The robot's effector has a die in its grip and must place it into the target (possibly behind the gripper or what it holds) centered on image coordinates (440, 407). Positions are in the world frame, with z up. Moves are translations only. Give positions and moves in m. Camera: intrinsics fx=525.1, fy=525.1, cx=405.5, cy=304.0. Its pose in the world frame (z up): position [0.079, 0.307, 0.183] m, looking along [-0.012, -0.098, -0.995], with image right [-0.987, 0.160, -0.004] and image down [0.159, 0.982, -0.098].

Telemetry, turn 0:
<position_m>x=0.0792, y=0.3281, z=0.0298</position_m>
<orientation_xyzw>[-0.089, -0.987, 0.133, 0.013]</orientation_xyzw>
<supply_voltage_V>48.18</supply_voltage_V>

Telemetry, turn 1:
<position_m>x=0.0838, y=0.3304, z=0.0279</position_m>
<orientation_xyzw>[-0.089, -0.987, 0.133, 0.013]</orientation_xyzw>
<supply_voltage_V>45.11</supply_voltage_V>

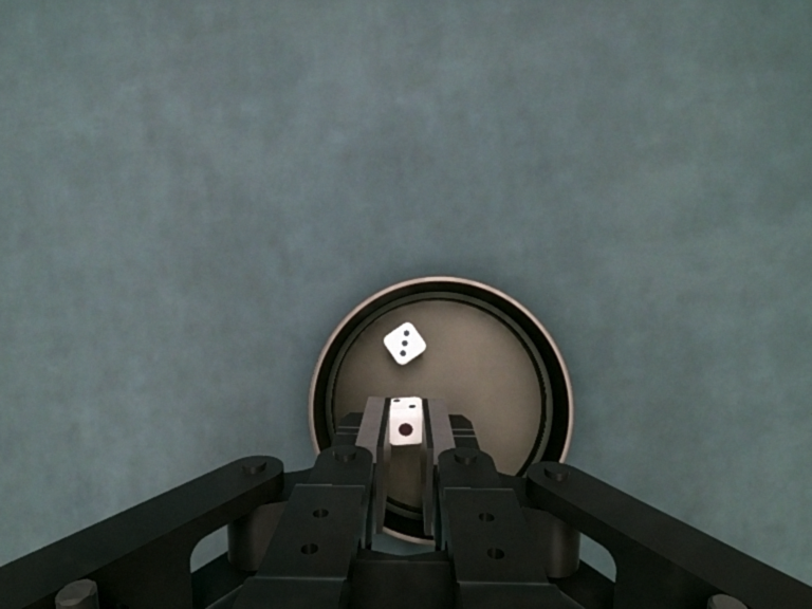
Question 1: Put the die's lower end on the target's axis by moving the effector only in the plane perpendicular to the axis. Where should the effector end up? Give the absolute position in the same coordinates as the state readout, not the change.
x=0.0730, y=0.3312, z=0.0279

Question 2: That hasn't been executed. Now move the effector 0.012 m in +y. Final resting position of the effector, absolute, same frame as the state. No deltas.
x=0.0838, y=0.3424, z=0.0279

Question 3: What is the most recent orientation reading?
[-0.089, -0.987, 0.133, 0.013]
